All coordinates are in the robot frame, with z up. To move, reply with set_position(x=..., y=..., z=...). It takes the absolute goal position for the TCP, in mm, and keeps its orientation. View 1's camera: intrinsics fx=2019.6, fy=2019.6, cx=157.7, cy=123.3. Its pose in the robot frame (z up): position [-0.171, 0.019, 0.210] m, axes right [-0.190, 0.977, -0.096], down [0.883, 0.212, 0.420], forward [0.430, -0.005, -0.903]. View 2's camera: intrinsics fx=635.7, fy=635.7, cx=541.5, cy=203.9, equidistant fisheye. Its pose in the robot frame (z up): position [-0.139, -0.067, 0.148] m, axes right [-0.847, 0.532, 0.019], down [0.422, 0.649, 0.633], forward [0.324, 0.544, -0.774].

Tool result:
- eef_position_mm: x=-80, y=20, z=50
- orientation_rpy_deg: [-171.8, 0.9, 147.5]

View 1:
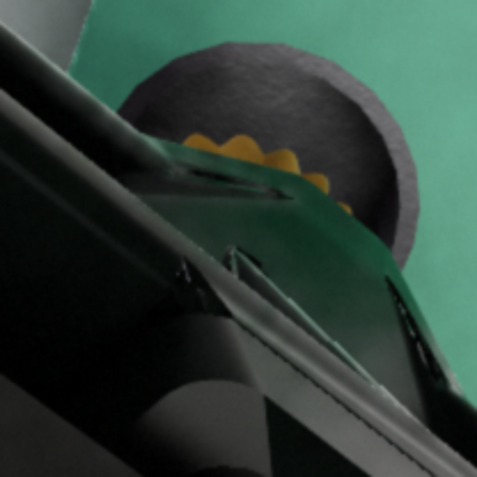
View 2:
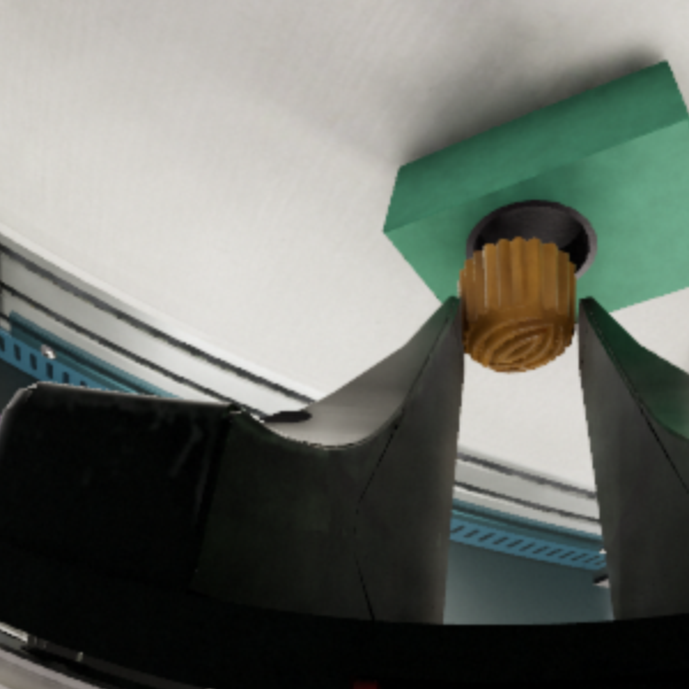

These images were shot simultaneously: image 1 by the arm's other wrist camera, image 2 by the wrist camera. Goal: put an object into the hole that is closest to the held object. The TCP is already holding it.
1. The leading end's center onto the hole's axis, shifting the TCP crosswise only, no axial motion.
set_position(x=-83, y=22, z=50)
